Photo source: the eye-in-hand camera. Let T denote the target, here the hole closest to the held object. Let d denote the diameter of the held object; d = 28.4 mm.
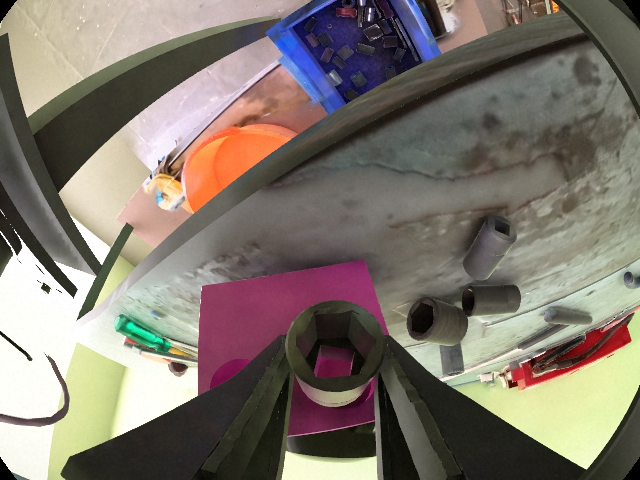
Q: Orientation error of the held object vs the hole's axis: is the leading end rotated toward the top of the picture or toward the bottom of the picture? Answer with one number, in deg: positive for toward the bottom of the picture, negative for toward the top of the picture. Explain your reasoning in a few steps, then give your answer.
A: Leading end at (333, 373)
30 mm back along its center line: (335, 351)
If it were straight, that would be at (333, 353)
The difference has a component of 2.7 px toward the top of the picture
At about 3.06 px/mm, that's 2.7 / 3.06 = 0.9 mm
Its rear end leans asin(0.9 / 30) = 2° that way, so its leading end points toward the bottom of the picture
Answer: 2
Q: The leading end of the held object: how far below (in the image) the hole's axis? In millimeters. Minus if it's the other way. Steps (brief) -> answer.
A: Leading end at (333, 373), hole at (343, 375)
Gap along the axis ≈ 12.5 mm
Pushed straight in, it lands at (333, 378)
Its miss has a component of 3.0 px toward the bottom of the picture
Scale that way ≈ 2.1 px/mm
Offset = 3.0 / 2.1 = 1.4 mm
Answer: 1.4
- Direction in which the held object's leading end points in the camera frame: [0.03, 0.67, 0.74]
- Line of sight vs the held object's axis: 14°
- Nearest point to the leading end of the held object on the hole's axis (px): (343, 369)
